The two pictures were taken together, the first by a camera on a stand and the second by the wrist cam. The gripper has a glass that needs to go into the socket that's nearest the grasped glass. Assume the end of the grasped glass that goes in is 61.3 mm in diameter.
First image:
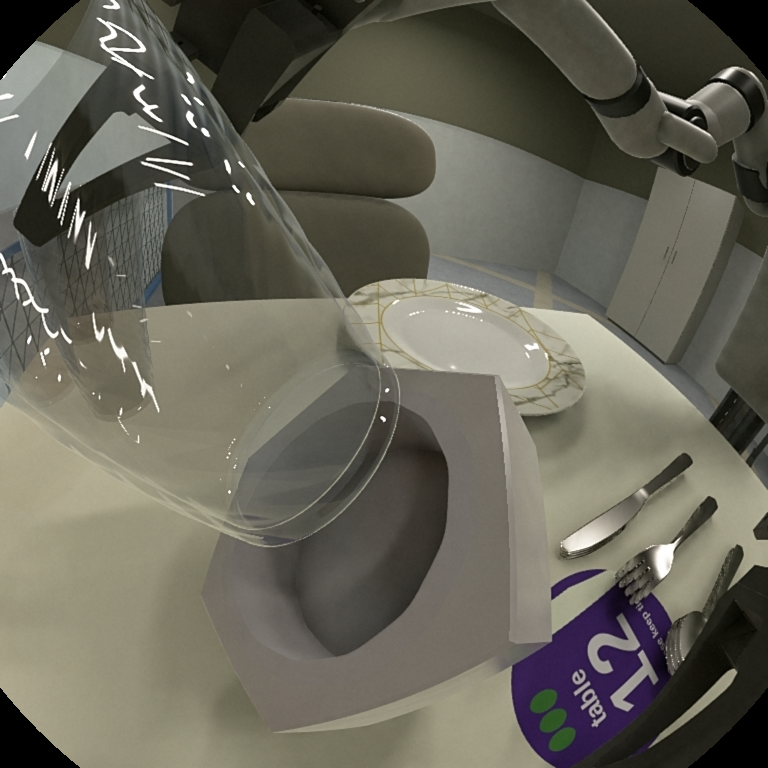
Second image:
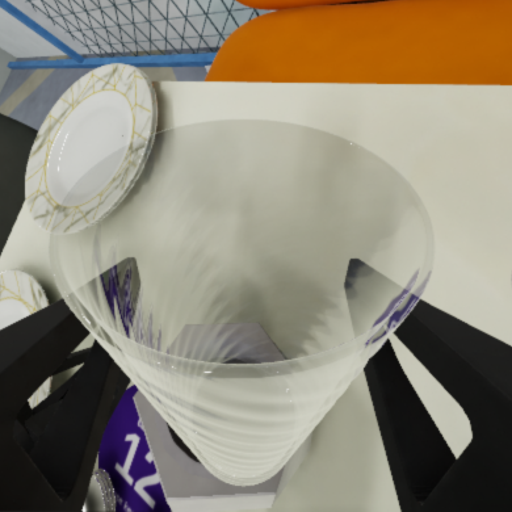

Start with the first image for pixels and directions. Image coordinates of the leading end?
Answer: [303, 440]
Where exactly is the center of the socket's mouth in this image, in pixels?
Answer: [316, 516]
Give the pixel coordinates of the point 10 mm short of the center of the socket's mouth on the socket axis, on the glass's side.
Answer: [284, 497]
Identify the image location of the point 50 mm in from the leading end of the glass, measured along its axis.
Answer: [146, 295]
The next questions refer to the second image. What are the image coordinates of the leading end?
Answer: [243, 414]
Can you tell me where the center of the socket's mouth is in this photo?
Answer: [221, 393]
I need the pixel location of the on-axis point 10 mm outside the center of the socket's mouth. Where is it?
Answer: [221, 385]
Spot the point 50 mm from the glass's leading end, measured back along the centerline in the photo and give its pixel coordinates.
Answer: [243, 372]
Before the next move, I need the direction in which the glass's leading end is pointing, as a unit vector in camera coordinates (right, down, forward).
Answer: [0.01, 0.79, 0.61]
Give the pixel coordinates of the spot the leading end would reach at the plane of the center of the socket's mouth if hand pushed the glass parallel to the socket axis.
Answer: [243, 419]
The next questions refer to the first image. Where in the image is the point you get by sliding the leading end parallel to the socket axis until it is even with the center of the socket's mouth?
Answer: [322, 455]
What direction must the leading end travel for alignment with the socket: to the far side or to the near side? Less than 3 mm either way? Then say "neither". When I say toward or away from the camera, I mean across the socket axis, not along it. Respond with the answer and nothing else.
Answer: near side
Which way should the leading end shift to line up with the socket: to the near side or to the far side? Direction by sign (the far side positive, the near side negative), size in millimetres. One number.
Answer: -11.9
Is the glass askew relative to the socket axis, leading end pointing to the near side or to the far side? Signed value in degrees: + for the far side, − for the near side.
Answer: 1
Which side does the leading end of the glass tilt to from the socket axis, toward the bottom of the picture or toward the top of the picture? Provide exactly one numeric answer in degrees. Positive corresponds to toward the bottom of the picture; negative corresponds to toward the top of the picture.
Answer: 1
